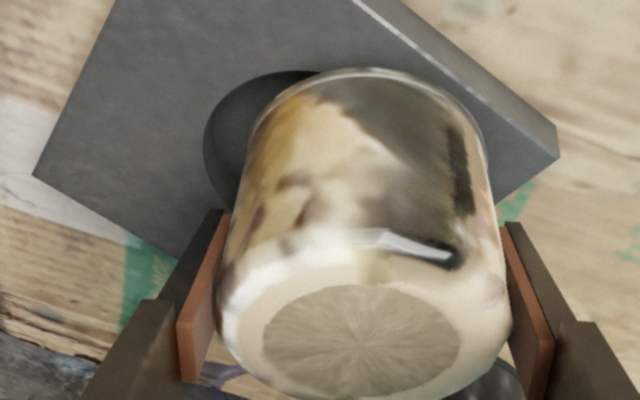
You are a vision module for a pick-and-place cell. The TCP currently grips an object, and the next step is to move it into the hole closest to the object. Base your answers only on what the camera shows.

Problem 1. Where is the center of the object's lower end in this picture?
(363, 166)
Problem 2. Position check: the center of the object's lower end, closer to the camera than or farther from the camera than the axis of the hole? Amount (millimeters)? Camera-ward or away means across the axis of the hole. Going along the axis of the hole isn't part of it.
Closer, 16.9 mm
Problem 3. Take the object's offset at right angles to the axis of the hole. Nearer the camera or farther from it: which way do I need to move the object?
Farther from it.
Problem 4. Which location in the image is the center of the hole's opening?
(312, 172)
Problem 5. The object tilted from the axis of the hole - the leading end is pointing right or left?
Left
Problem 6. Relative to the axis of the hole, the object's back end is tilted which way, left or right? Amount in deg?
Right, 7°
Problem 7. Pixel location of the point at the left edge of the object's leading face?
(247, 144)
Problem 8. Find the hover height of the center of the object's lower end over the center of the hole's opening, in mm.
11.3 mm
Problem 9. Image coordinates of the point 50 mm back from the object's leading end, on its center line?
(360, 308)
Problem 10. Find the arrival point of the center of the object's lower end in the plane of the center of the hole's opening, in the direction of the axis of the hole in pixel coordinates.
(369, 143)
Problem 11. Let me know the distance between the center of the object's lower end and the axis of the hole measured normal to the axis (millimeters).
22.2 mm
